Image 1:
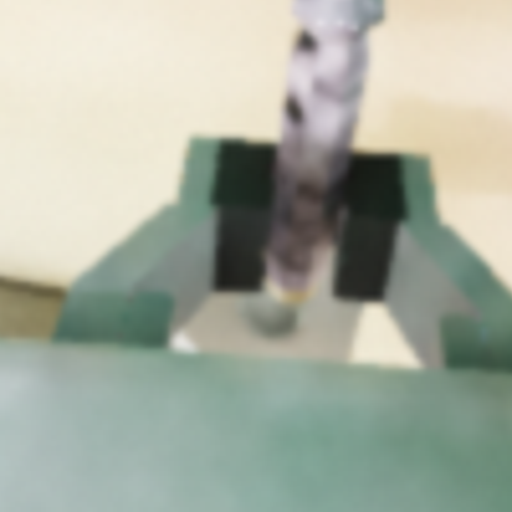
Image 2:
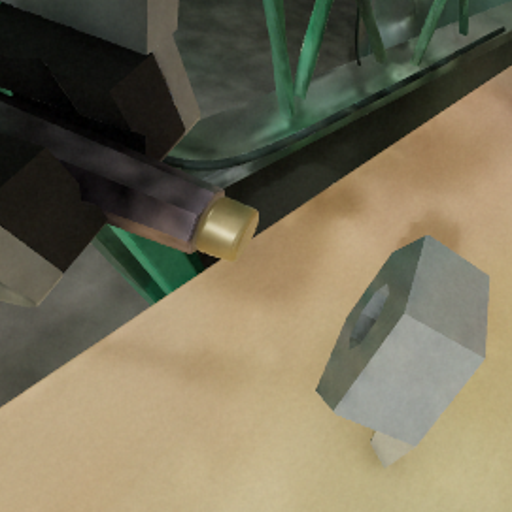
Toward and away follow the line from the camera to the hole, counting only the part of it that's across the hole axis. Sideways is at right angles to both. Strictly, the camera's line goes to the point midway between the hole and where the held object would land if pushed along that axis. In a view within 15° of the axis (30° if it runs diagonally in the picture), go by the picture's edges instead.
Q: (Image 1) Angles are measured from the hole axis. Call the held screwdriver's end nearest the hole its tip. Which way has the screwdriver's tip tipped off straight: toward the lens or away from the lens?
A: Toward the lens, by 3°.

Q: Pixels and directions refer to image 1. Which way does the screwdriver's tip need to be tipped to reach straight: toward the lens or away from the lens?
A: Away from the lens, by 3°.

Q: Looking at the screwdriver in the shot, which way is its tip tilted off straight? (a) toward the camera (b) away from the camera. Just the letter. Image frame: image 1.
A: a

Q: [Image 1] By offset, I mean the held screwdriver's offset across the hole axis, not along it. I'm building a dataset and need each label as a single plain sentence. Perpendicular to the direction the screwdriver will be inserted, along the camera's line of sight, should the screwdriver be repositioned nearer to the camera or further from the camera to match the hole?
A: It should be repositioned further from the camera.

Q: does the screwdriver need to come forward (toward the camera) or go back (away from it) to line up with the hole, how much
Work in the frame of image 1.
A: back, 6.5 mm

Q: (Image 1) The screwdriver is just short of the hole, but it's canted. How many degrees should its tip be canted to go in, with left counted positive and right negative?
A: +8°

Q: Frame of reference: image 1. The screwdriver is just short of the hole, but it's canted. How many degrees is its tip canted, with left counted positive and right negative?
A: -8°

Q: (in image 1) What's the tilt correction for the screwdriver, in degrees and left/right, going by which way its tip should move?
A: 8° left
